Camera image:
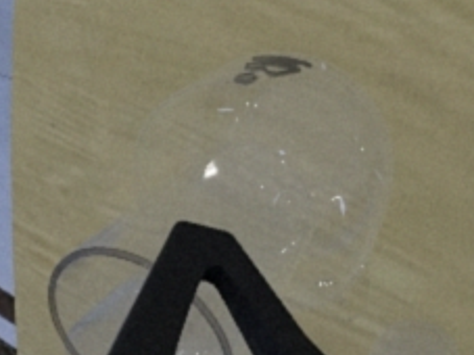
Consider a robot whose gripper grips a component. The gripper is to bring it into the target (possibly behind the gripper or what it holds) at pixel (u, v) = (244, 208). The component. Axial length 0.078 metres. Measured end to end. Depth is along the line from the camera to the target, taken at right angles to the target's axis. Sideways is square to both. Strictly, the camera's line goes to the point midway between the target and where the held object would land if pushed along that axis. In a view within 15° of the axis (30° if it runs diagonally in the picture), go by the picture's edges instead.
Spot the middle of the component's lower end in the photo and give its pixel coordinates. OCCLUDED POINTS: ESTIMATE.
(252, 200)
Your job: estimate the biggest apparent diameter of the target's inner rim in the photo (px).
255 px
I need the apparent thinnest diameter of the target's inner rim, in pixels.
202 px
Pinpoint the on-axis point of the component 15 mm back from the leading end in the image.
(235, 221)
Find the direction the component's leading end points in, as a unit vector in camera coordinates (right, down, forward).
[0.50, -0.50, 0.71]
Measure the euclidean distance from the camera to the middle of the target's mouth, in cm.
20.8 cm
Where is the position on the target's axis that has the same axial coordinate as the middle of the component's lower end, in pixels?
(241, 211)
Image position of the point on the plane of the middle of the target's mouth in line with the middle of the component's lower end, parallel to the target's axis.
(255, 197)
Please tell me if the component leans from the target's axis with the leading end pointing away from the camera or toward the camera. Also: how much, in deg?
away, 1°
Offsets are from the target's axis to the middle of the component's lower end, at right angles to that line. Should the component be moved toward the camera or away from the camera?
away from the camera
